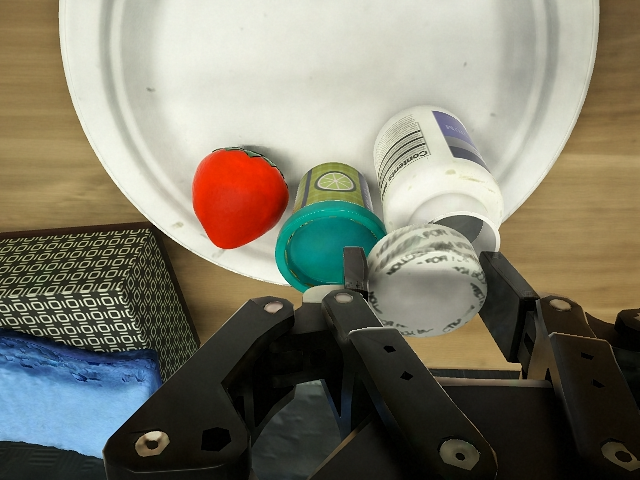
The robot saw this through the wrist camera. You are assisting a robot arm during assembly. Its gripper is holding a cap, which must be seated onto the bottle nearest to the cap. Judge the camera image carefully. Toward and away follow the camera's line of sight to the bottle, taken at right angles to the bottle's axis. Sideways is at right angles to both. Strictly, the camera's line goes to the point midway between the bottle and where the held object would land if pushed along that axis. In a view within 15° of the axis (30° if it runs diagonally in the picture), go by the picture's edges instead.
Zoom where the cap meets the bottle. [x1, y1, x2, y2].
[290, 60, 580, 350]
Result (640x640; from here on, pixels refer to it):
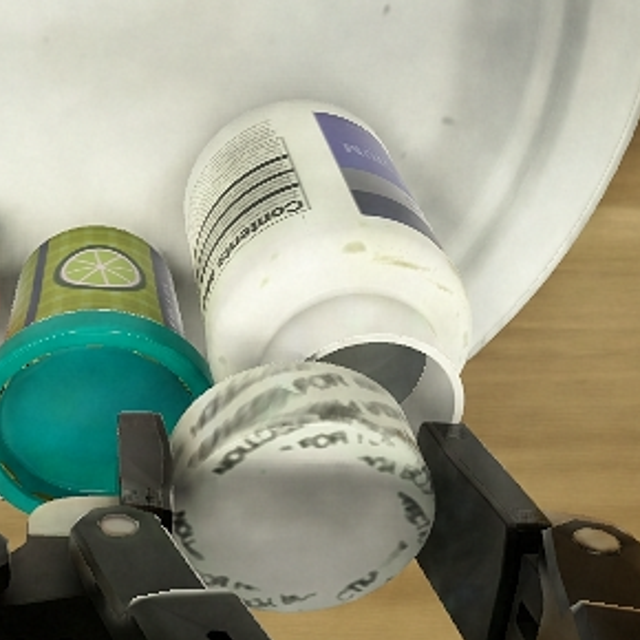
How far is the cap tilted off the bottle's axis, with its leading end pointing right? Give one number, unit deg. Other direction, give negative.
1
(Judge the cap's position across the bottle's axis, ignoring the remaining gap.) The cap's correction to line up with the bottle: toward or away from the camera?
Toward
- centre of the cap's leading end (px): (286, 454)
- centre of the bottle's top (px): (364, 416)
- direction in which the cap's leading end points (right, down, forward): [0.03, -0.59, 0.81]
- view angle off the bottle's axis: 40°
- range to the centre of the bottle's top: 17.1 cm
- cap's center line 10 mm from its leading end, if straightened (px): (296, 495)
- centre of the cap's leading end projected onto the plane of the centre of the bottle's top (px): (283, 443)
